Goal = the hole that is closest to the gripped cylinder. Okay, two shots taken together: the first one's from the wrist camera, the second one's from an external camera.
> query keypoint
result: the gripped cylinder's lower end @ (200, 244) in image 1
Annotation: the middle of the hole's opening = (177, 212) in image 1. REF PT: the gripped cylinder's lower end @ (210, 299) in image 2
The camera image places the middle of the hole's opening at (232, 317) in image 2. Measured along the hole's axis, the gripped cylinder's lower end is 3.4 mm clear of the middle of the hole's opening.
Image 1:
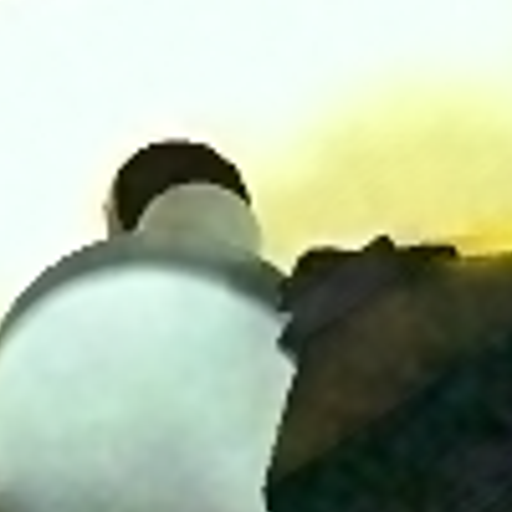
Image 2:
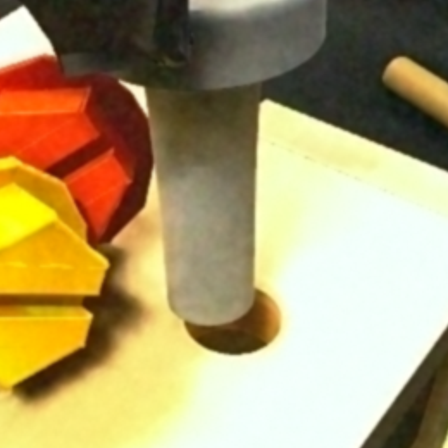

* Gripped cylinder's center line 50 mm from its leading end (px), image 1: (162, 431)
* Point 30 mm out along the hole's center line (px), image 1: (158, 269)
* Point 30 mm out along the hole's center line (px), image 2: (242, 172)
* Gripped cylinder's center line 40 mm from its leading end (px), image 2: (202, 70)
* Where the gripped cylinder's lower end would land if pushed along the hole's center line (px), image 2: (210, 313)
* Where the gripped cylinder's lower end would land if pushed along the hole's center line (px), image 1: (201, 238)
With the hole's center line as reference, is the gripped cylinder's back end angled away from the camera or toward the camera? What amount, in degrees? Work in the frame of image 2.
Away, 6 degrees
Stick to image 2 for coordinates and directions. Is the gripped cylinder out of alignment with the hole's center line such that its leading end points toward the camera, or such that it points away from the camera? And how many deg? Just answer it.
Toward, 6 degrees
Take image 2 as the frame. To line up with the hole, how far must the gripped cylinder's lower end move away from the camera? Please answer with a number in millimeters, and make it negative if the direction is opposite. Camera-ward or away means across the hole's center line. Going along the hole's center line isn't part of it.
-0.7
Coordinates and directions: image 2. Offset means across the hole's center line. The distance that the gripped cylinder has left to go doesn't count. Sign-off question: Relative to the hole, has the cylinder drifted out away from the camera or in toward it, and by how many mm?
Out away from the camera, 0.7 mm
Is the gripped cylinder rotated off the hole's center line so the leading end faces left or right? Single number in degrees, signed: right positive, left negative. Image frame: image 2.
+4
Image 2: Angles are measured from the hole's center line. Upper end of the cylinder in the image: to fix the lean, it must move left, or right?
right
